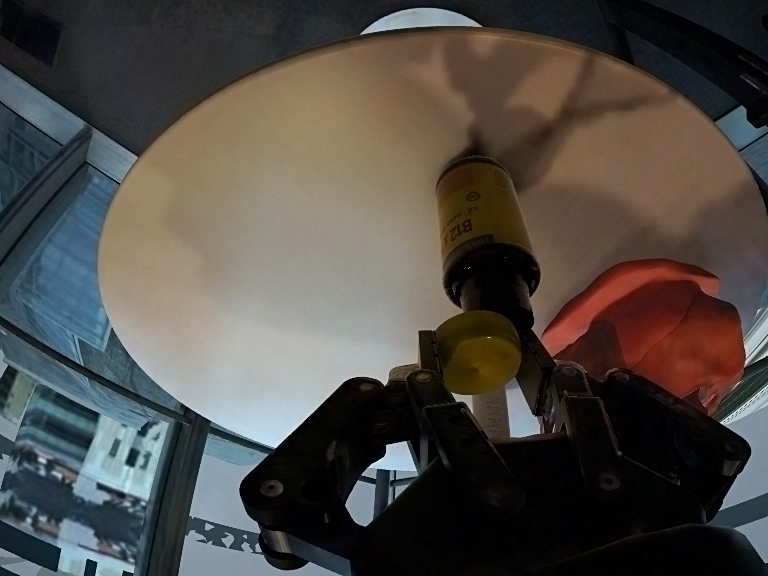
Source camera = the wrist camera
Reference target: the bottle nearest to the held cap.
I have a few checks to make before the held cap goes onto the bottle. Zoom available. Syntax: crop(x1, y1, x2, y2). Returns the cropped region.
crop(360, 240, 550, 430)
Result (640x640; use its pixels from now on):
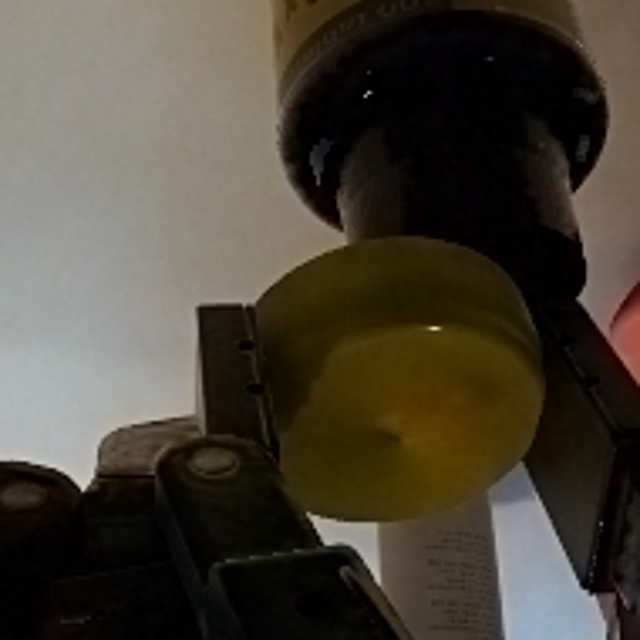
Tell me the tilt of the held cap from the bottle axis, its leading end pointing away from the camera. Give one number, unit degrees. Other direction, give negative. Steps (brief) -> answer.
If it were straight, the held cap would be seen about 60° from end-on
It's seen about 47° from end-on
Its tail end leans 60 - 47 = 13° towards the camera, so its leading end points away from the camera
Answer: +13
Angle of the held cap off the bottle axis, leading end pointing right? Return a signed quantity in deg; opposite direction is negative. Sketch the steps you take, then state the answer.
Leading end at [382, 351]
10 mm back along its center line: [394, 407]
If it were straight, that would be at [387, 418]
The difference has a component of 8.0 px right
At about 7.78 px/mm, that's 8.0 / 7.78 = 1.0 mm
Its tail end leans asin(1.0 / 10) = 6° that way, so its leading end points left
Answer: -6
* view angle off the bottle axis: 57 degrees
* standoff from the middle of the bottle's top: 7.9 mm
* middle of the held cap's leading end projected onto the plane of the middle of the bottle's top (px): [377, 301]
